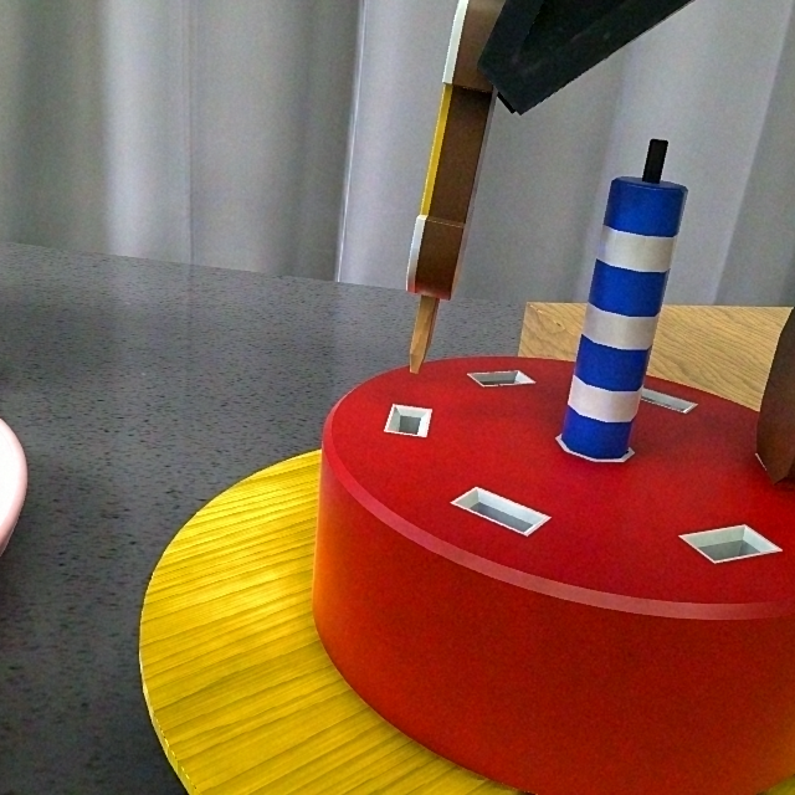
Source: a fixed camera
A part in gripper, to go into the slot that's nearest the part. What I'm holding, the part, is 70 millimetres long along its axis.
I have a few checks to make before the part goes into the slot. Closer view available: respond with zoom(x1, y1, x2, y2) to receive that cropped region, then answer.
zoom(270, 170, 560, 460)
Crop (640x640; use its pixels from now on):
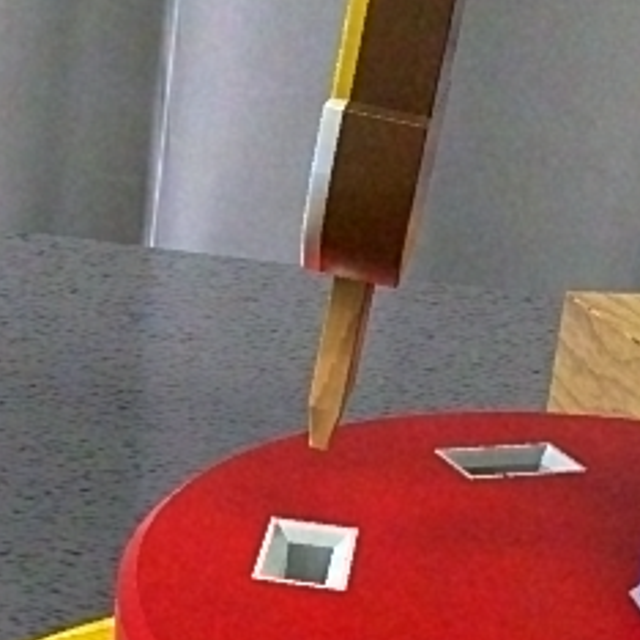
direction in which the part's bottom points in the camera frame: [-0.18, 0.91, 0.36]
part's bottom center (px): [323, 437]
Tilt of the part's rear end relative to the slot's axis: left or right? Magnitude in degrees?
right, 5°
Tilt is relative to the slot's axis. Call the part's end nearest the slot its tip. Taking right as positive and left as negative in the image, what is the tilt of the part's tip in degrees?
-5°
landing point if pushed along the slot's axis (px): [310, 552]
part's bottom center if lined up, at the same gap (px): [319, 438]
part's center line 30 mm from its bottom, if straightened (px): [362, 87]
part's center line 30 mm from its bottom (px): [392, 91]
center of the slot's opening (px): [307, 552]
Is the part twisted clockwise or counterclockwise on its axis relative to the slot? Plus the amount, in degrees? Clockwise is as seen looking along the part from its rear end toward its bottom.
clockwise, 2°
